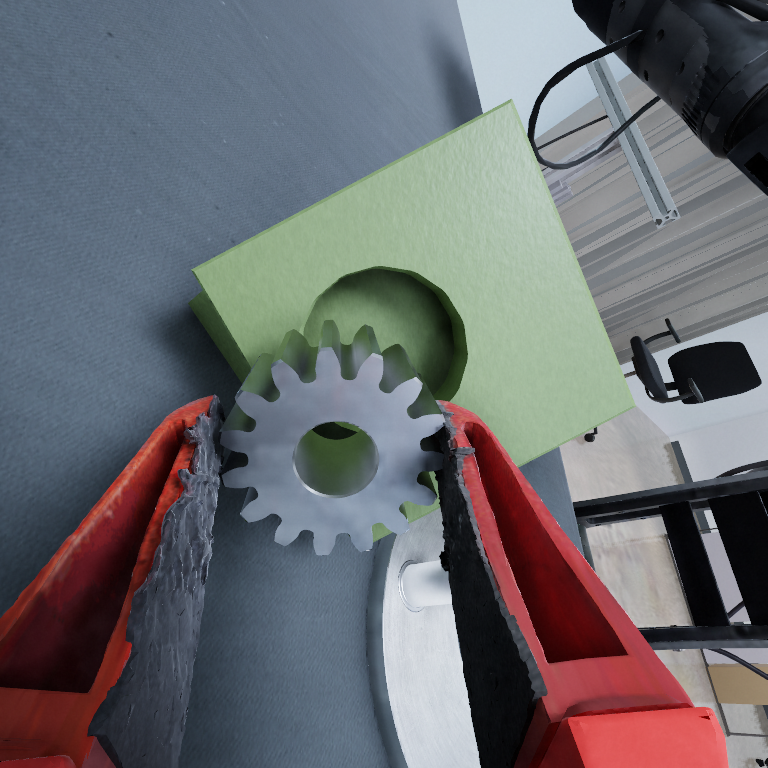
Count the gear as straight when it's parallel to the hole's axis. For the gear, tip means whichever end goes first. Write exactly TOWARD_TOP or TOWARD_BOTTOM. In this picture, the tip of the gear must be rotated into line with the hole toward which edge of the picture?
TOWARD_BOTTOM
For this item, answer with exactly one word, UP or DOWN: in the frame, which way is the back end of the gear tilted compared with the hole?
DOWN
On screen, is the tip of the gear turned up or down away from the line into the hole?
up
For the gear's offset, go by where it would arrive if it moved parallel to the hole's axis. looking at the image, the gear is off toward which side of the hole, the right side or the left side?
the left side
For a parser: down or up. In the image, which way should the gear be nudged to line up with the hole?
up
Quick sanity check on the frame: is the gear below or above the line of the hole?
Below
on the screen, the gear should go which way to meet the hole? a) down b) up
b
